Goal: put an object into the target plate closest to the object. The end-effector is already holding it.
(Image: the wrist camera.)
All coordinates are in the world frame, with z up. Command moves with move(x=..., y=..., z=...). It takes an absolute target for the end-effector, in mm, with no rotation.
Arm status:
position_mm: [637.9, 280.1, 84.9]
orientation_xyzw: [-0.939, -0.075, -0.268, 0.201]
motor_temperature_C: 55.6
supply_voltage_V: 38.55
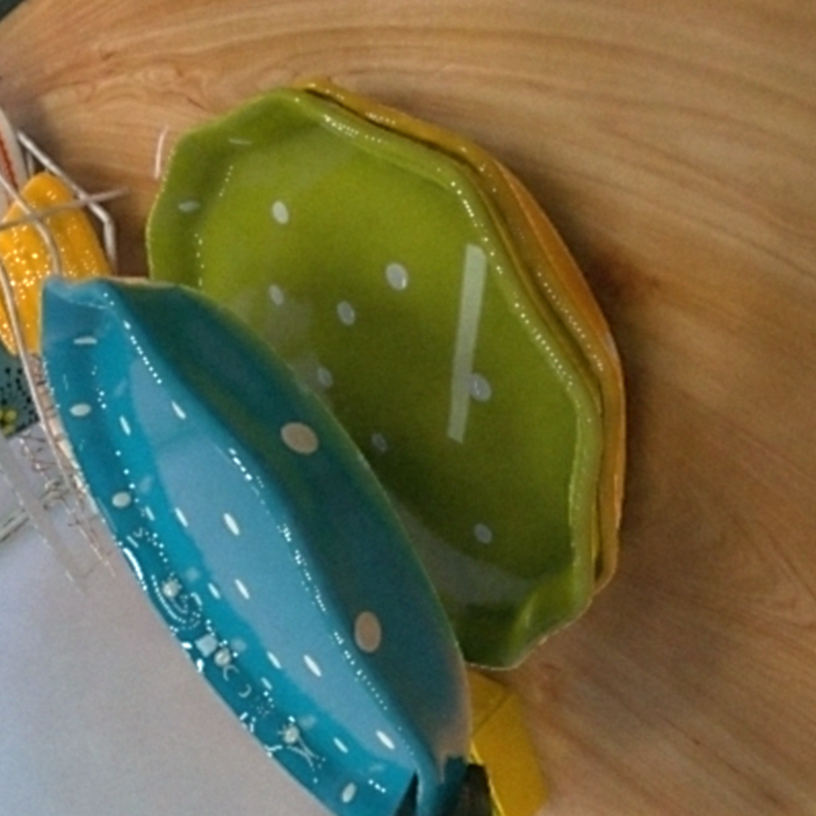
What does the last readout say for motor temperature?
55.6 C
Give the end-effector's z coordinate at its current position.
84.9 mm
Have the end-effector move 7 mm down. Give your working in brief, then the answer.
Now at [637.9, 280.1, 84.9]
Move by [0.0, 0.0, -7.0]
x: 637.9 + 0.0 = 637.9
y: 280.1 + 0.0 = 280.1
z: 84.9 - 7.0 = 77.9
Answer: move(x=637.9, y=280.1, z=77.9)
